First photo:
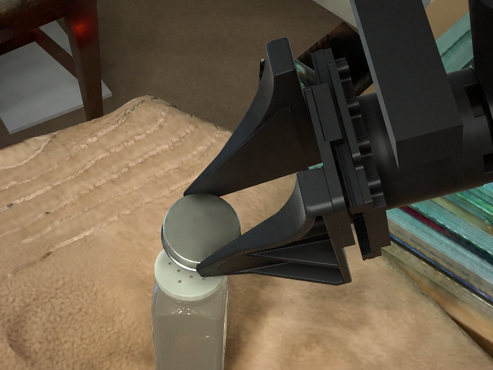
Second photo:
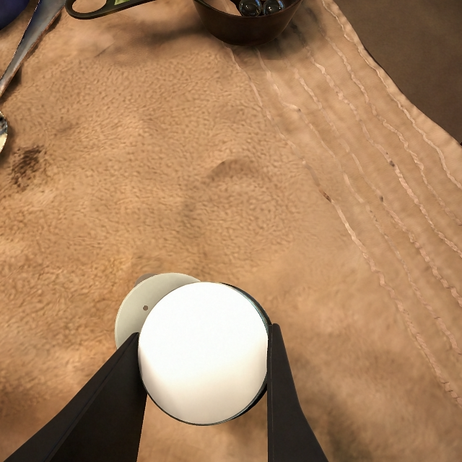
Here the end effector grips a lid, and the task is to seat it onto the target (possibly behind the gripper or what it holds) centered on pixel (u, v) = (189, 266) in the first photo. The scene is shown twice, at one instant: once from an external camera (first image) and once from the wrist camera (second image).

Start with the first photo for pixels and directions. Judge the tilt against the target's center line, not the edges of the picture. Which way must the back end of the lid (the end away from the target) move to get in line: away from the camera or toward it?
Away from the camera
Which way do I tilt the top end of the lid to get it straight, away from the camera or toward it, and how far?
Away from the camera, 13.2 degrees
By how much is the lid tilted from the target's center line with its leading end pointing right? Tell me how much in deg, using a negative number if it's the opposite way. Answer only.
-2.9
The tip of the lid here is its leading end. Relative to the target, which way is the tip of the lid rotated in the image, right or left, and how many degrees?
Left, 2.9 degrees
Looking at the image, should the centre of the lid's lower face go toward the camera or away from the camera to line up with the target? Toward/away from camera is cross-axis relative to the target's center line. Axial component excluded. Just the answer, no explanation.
Toward
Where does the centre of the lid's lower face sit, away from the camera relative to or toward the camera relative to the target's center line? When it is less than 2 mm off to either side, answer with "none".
Away
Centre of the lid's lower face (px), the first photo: [201, 235]
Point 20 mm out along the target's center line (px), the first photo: [189, 244]
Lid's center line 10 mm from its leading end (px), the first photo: [202, 227]
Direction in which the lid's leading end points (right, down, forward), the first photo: [-0.09, 0.45, 0.89]
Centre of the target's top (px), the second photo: [170, 326]
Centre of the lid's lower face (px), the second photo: [209, 349]
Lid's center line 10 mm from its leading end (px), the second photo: [202, 350]
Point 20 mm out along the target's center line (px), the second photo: [164, 322]
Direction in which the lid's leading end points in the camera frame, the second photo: [0.18, 0.26, 0.95]
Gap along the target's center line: 8.9 mm
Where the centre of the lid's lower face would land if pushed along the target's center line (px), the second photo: [209, 349]
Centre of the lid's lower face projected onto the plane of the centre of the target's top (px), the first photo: [201, 244]
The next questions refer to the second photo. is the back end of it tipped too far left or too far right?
left
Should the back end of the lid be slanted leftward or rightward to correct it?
It should be slanted rightward.
